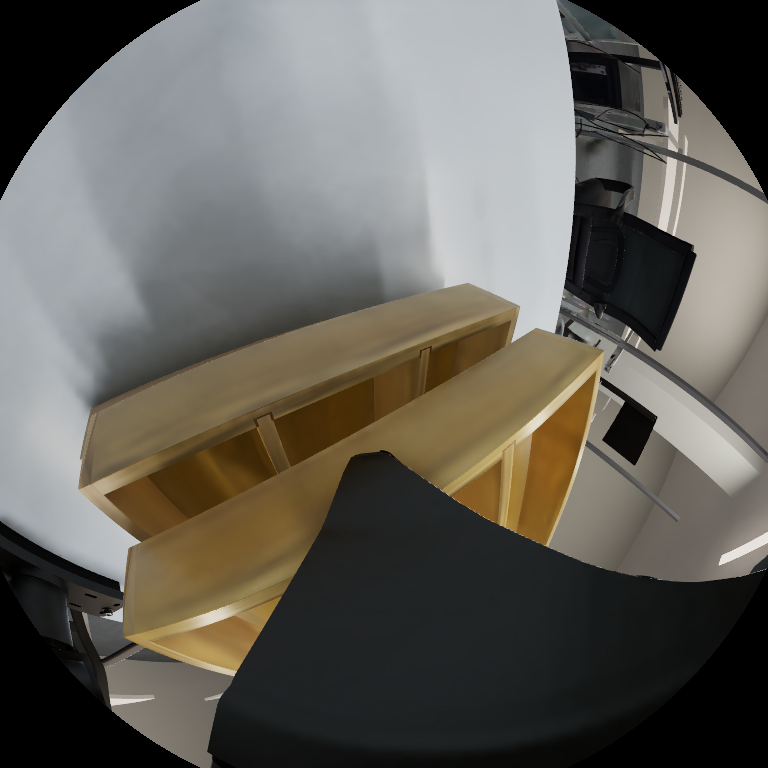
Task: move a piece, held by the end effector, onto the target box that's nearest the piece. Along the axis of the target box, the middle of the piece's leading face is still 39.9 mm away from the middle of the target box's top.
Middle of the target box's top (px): (366, 524)
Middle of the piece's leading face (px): (414, 567)
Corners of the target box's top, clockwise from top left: (76, 489), (521, 305), (449, 517), (283, 617)
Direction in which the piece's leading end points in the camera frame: [-0.48, -0.36, 0.80]
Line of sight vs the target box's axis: 69°
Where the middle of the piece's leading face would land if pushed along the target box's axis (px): (379, 524)
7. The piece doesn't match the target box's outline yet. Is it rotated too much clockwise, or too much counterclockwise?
It's rotated too much counterclockwise.
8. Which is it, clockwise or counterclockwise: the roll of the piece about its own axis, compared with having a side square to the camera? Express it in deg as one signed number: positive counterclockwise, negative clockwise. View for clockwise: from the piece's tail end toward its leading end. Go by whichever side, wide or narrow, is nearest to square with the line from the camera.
-5
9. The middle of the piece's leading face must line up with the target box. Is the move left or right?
Left
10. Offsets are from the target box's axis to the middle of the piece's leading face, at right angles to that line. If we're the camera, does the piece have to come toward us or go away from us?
toward us
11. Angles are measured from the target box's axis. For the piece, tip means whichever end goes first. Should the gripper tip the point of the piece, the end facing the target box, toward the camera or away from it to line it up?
Toward the camera
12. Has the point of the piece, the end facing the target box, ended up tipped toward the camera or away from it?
Away from it
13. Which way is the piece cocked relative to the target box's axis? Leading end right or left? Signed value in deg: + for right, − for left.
2
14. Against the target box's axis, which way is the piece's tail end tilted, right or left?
Left
